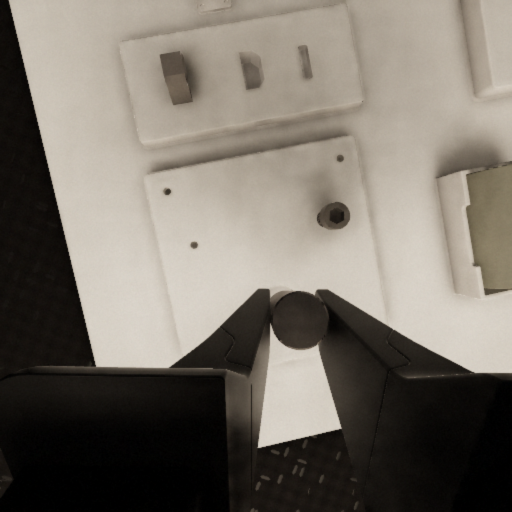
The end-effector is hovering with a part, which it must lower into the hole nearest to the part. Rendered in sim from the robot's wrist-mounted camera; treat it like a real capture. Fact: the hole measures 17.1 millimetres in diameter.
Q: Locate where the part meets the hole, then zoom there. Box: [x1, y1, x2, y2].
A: [230, 260, 360, 390]
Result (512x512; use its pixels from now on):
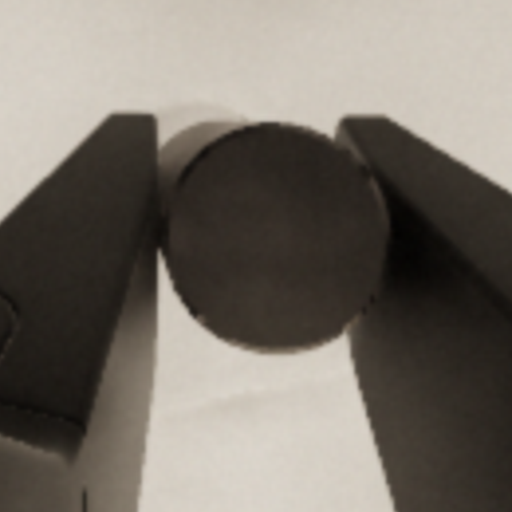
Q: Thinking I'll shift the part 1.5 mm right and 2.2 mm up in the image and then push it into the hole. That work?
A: Not yet. That move goes the wrong way. Tilt the part's rear end 4° right and 9° down in the image, pivoting on its leading end. Shift the part 1.5 mm right and 2.2 mm down in the image. Then slide it straight in.
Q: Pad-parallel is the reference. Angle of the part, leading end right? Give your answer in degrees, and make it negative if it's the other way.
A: 0
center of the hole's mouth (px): (196, 161)
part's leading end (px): (218, 194)
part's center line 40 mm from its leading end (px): (261, 226)
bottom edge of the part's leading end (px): (219, 269)
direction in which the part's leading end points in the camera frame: [0.01, 0.10, 0.99]
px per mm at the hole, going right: 7.5
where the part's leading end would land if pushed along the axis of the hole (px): (185, 145)
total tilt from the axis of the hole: 10°
